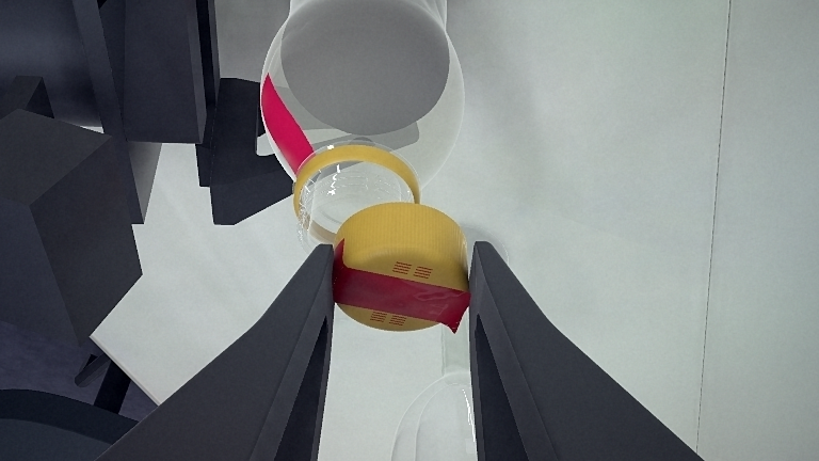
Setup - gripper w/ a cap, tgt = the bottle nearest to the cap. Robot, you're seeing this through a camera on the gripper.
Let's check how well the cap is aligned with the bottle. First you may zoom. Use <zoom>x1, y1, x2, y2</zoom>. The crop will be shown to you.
<zoom>260, 80, 590, 410</zoom>
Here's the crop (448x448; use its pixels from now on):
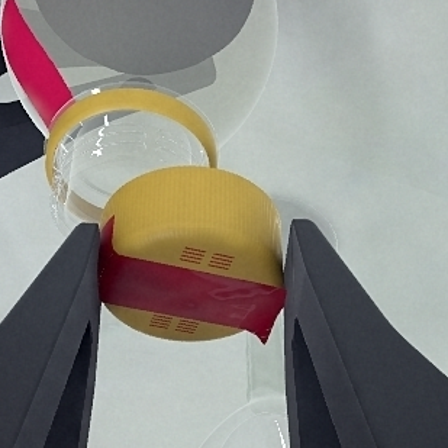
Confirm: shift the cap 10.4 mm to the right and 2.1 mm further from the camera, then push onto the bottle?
Not yet. That move goes the wrong way. Tilt the cap's rear end 4 deg nearer to the camera, pivoting on its leading end. Move the cap 10.4 mm to the left and 2.1 mm further from the camera. Then guide it straight on.
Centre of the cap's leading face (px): (190, 230)
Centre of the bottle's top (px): (128, 217)
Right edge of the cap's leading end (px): (280, 234)
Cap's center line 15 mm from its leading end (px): (189, 303)
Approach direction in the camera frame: [-0.01, -0.68, 0.73]
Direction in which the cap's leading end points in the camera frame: [0.00, -0.73, 0.69]
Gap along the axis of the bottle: 4.7 mm
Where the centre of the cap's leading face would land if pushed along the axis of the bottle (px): (190, 210)
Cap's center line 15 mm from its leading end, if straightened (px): (190, 299)
